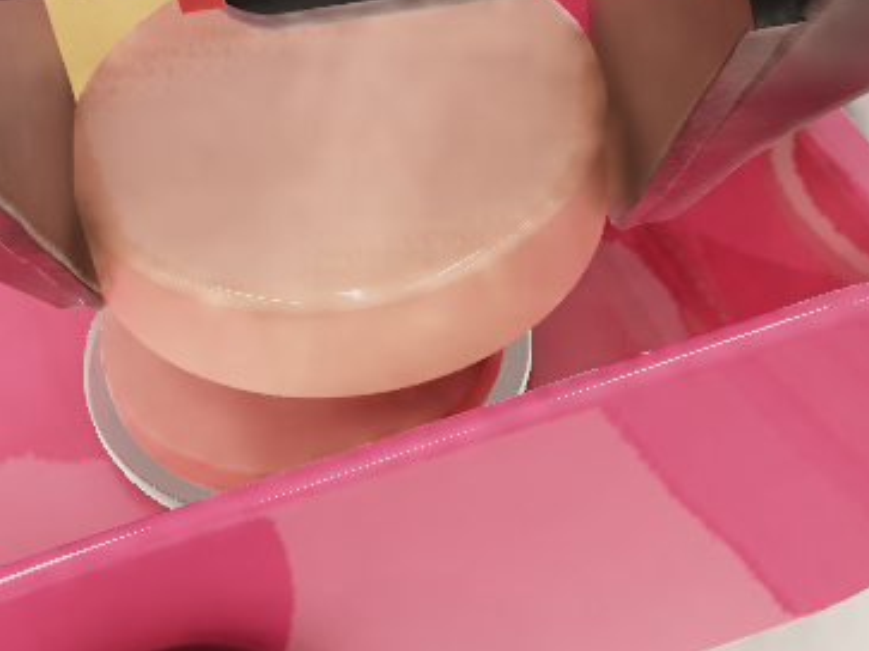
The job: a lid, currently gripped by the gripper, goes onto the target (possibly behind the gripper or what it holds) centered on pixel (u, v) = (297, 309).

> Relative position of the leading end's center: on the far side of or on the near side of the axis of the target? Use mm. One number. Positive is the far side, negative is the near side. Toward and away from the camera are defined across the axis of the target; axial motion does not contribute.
-5.0
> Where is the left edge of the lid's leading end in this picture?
(88, 242)
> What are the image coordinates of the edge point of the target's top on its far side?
(278, 172)
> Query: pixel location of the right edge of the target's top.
(502, 277)
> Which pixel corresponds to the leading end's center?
(342, 198)
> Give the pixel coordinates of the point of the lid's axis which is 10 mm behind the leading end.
(331, 129)
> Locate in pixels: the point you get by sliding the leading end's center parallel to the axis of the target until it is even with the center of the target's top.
(360, 331)
